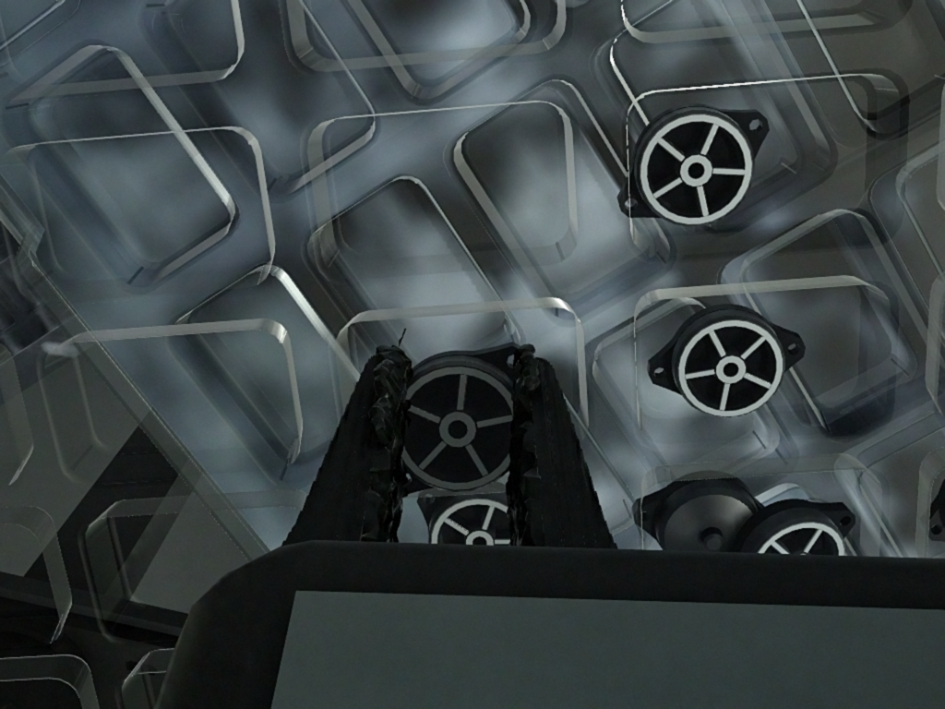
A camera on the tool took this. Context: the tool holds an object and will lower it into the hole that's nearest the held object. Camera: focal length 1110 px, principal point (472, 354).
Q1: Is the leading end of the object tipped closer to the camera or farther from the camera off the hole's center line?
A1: farther

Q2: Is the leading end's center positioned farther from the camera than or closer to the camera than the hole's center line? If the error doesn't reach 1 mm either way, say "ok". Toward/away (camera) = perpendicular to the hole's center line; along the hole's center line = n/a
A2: closer

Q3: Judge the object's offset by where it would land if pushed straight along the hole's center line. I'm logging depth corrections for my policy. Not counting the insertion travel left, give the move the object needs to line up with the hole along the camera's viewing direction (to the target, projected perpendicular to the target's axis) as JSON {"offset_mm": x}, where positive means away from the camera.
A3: {"offset_mm": 7.6}
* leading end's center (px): (459, 416)
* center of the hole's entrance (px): (462, 389)
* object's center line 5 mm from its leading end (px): (458, 426)
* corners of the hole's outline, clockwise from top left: (328, 323), (584, 305), (592, 452), (348, 469)
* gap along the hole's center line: 28.2 mm
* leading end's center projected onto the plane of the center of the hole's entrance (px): (465, 347)
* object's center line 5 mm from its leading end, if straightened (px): (457, 430)
